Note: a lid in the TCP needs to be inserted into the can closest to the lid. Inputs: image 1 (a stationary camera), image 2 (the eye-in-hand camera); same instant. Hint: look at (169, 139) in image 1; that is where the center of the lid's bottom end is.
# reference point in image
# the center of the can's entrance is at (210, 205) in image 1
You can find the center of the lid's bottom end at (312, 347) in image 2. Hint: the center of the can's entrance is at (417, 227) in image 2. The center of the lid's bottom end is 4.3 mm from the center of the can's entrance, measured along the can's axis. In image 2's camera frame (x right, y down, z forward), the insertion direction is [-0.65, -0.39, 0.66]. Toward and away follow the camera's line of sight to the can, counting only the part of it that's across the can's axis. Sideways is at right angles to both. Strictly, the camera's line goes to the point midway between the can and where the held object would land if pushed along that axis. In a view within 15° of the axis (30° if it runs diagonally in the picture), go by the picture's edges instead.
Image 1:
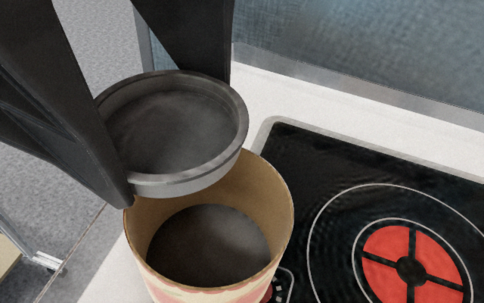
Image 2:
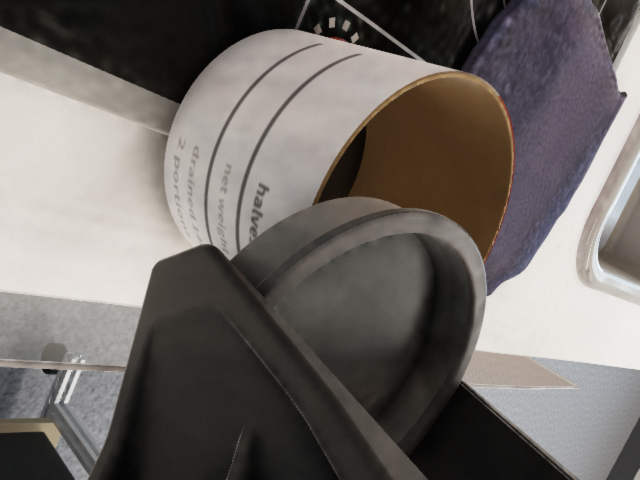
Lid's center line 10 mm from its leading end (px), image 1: (167, 121)
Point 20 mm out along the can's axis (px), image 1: (211, 174)
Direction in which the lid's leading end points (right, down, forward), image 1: [-0.04, 0.68, 0.73]
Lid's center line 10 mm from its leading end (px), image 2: (346, 378)
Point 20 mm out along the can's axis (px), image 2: (497, 267)
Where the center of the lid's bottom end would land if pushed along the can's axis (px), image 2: (298, 336)
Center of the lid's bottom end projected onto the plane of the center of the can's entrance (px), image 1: (170, 145)
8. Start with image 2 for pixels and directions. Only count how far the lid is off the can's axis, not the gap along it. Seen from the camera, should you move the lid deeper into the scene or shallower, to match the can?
Deeper
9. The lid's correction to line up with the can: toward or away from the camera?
Away
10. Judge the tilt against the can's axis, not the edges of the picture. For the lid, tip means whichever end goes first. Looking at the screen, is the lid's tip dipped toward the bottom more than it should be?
No
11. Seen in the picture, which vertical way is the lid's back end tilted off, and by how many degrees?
Down, 4°
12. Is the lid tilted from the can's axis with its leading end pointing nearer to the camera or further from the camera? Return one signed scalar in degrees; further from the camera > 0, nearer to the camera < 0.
1
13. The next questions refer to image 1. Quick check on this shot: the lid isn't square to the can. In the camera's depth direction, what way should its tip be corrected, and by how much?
Away from the camera, 3°
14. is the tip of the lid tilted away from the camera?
no
